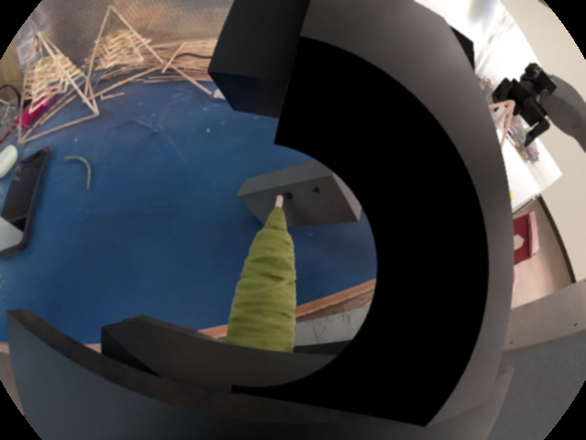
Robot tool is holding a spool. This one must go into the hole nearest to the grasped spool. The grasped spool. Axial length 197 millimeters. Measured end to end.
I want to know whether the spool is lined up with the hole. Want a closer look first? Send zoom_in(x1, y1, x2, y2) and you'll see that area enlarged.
zoom_in(240, 160, 340, 260)
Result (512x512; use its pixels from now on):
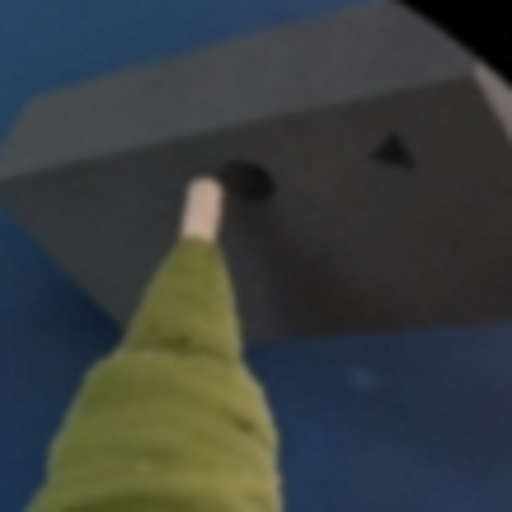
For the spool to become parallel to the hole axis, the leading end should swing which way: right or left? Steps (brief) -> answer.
Leading end at [206, 186]
30 mm back along its center line: [176, 385]
If it were straight, that would be at [123, 371]
The difference has a component of 53.7 px right
At about 8.27 px/mm, that's 53.7 / 8.27 = 6.5 mm
Its back end leans asin(6.5 / 30) = 13° that way, so its leading end points left
So: right
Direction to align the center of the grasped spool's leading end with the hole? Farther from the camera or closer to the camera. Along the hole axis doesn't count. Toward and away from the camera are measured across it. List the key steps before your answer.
Leading end at [206, 186], hole at [247, 180]
Gap along the axis ≈ 5.3 mm
Pushed straight in, it lands at [219, 158]
Its miss has a component of 9.4 px closer to the camera
Scale that way ≈ 4.36 px/mm
Offset = 9.4 / 4.36 = 2.2 mm
So: farther
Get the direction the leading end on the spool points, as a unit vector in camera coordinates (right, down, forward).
[0.09, -0.85, 0.51]
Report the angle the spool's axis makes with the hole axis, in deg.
13°
